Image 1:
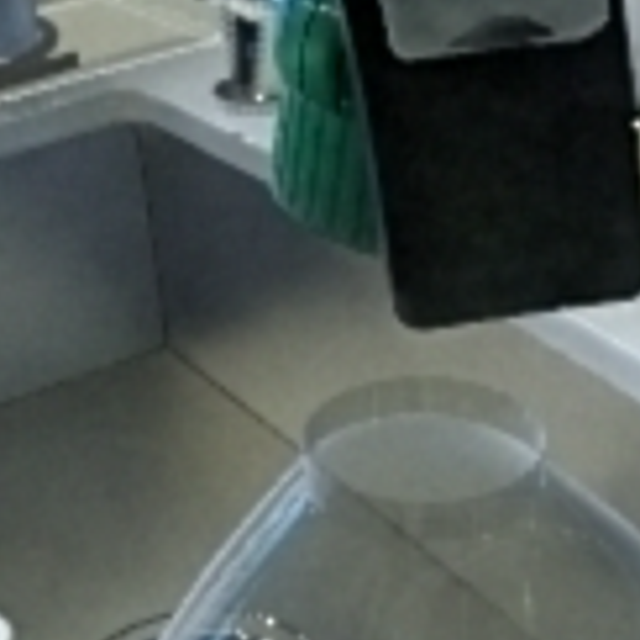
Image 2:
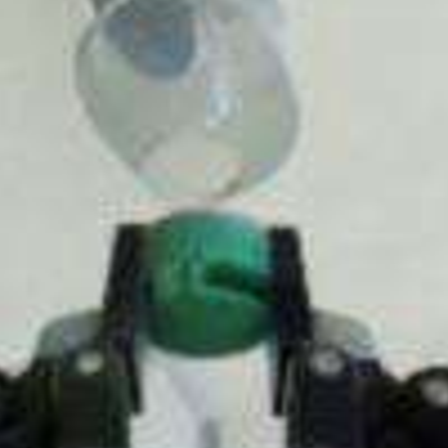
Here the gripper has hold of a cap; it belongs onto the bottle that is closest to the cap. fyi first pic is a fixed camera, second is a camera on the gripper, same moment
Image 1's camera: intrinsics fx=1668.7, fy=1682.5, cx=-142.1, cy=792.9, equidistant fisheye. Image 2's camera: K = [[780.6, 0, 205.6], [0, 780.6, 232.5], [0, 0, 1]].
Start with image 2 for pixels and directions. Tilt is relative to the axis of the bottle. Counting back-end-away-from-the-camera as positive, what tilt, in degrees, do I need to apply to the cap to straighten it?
-11 degrees

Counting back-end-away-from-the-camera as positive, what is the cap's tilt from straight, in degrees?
11 degrees

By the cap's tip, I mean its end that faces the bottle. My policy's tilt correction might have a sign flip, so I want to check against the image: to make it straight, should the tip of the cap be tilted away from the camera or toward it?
The tip should be tilted away from the camera.

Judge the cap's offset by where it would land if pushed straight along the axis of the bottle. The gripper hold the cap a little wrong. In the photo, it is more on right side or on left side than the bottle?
Right side

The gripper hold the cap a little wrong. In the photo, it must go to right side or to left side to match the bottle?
Left side

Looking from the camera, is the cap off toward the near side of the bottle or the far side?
Far side

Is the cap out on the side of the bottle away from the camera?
Yes

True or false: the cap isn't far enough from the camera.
False
